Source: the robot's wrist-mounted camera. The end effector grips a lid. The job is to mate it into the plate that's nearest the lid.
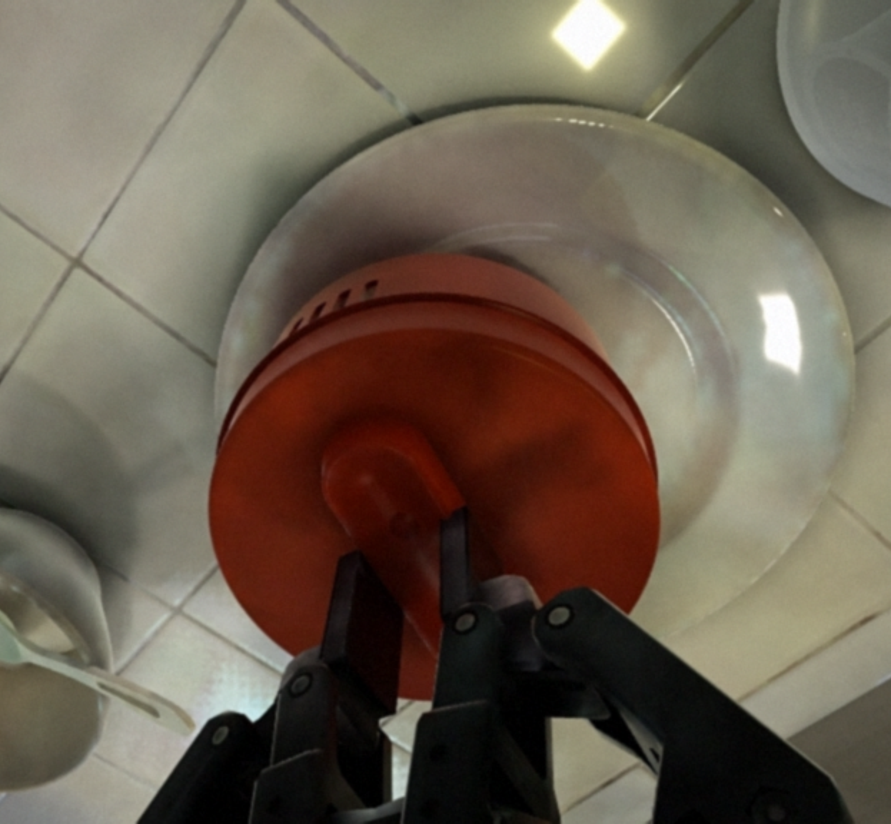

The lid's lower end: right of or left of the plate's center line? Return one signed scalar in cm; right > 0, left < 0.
-2.7
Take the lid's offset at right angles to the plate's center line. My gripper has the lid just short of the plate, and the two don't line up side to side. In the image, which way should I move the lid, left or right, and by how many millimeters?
Right, 27 mm
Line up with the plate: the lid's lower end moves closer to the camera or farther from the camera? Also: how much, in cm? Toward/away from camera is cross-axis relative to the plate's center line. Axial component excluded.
1.0 cm farther
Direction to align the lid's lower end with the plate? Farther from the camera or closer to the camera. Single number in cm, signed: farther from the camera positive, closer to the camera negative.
+1.0
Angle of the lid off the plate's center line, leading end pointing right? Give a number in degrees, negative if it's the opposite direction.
0
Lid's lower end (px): (436, 430)
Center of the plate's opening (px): (519, 445)
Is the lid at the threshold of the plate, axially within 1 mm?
No
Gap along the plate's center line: 0.5 cm
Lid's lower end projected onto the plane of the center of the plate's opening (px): (437, 422)
